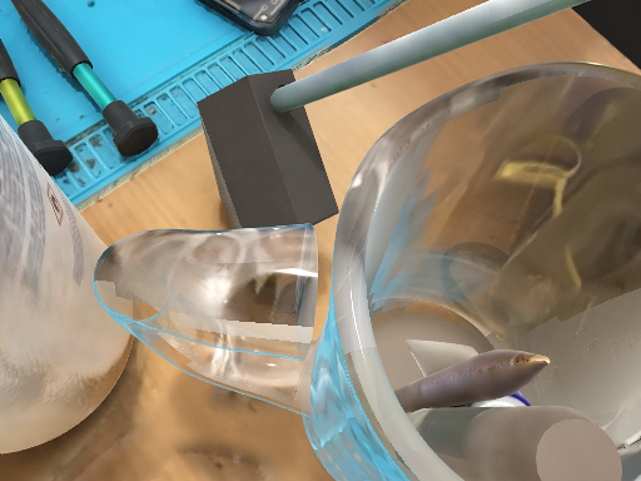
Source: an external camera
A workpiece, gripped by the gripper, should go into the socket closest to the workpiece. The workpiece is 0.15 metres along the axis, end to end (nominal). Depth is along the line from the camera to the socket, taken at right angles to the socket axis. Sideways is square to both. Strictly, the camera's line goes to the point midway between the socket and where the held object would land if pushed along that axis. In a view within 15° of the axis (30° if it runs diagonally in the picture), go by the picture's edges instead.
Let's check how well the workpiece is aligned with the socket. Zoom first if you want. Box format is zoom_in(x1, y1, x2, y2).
zoom_in(220, 10, 380, 170)
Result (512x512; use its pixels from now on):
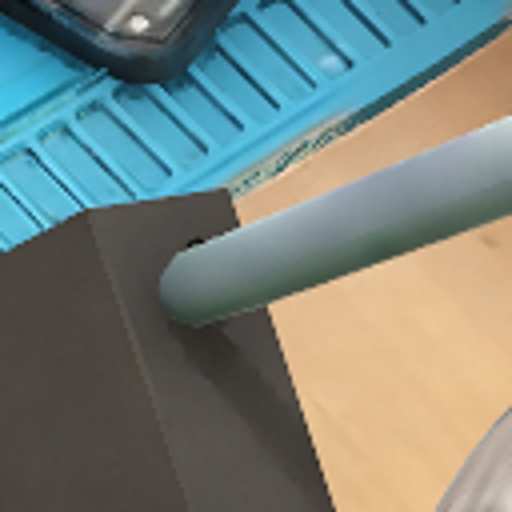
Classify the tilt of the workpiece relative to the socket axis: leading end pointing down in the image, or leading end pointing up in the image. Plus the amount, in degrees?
1° up
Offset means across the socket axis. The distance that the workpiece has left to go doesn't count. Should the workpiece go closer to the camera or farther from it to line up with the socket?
Farther
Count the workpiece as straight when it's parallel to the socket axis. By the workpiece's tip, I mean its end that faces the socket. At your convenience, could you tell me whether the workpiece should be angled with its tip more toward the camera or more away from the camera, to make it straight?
Toward
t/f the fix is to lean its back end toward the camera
false
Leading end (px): [173, 296]
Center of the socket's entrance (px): [208, 283]
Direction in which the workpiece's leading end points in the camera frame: [-0.63, 0.04, 0.78]
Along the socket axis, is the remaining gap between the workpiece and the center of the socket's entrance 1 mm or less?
Yes
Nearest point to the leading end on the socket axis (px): [211, 282]
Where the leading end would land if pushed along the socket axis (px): [170, 297]
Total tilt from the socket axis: 10°
